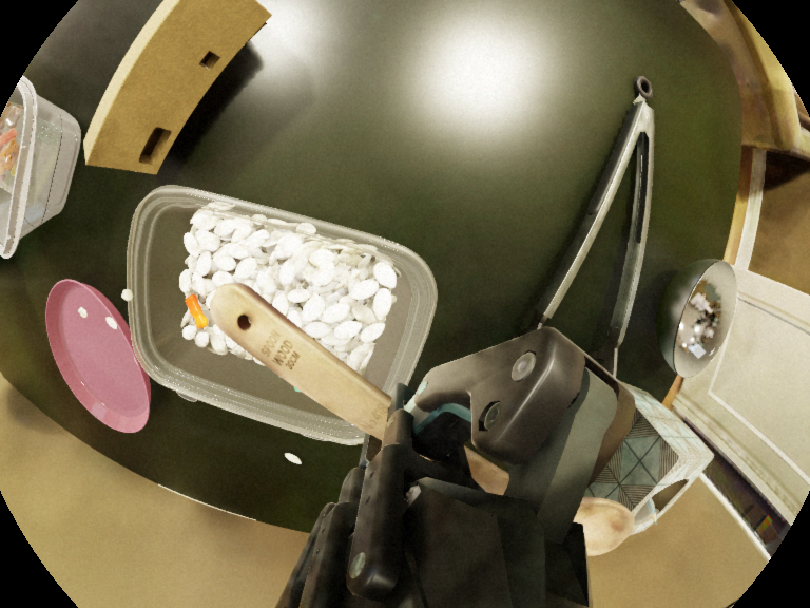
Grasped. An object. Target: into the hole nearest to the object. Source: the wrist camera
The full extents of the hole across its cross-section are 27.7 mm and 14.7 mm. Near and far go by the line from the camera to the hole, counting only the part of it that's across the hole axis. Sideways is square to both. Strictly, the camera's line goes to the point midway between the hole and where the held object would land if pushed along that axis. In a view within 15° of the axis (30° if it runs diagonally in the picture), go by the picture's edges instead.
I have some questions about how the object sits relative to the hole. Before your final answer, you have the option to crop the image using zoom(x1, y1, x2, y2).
zoom(0, 90, 460, 550)
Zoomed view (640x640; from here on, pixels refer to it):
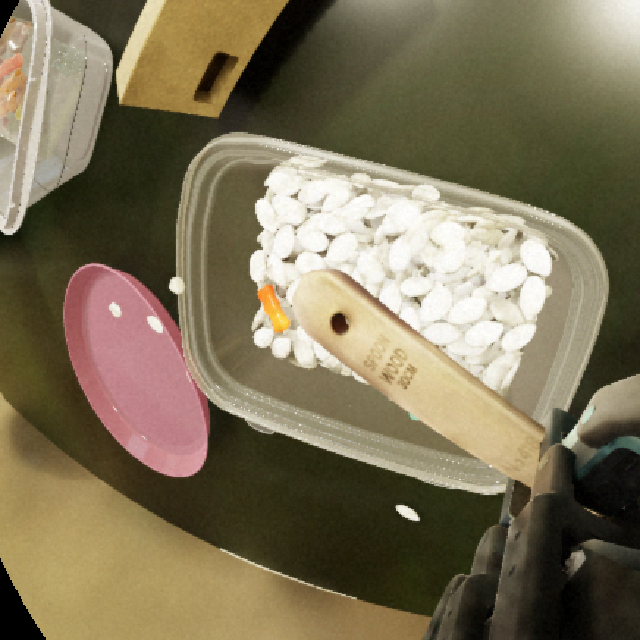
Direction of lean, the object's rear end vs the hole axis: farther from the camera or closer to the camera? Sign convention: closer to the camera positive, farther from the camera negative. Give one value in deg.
-0.5
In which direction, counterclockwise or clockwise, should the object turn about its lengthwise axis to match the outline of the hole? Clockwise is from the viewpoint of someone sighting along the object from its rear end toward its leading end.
Counterclockwise
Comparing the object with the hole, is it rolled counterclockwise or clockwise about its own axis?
Clockwise
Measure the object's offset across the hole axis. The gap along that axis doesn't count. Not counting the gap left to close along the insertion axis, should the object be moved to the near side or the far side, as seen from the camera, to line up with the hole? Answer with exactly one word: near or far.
far
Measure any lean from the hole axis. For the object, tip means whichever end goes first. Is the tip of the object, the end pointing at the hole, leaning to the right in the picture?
No
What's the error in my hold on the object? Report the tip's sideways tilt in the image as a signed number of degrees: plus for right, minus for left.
-15.0°
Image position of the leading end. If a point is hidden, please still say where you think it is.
[302, 283]
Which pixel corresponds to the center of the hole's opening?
[214, 78]
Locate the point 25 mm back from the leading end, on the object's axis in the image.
[357, 329]
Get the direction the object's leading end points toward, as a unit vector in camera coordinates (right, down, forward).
[-0.81, -0.58, -0.06]
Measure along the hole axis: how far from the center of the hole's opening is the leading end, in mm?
125.3 mm
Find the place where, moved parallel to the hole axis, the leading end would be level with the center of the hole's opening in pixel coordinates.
[202, 82]
